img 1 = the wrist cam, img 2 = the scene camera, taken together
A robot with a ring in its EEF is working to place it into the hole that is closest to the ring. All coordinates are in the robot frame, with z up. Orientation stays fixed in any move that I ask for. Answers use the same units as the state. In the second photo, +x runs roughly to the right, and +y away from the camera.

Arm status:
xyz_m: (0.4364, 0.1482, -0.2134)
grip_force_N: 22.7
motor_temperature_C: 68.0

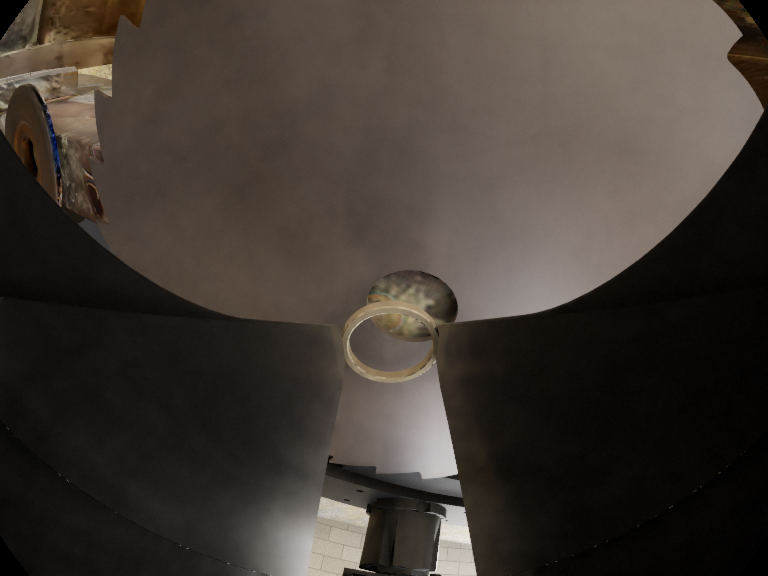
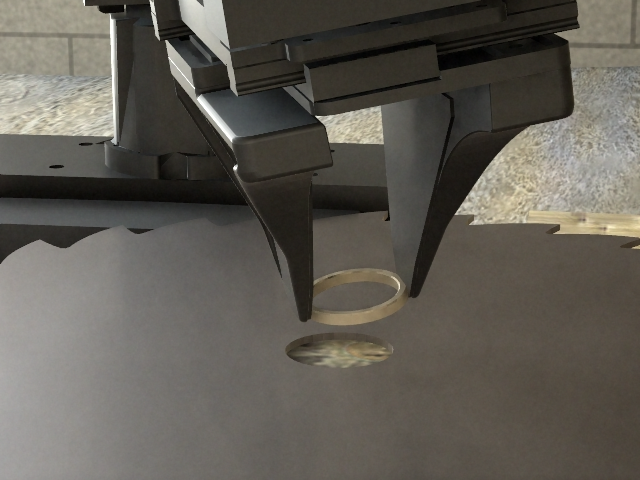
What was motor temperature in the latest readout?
68.0 C
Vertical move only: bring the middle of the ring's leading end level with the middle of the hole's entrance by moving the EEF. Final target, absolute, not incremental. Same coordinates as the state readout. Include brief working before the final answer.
Now at (0.4364, 0.1482, -0.2134)
Move by (0.0000, 0.0000, -0.0128)
x: 0.4364 + 0.0000 = 0.4364
y: 0.1482 + 0.0000 = 0.1482
z: -0.2134 - 0.0128 = -0.2262
So: (0.4364, 0.1482, -0.2262)
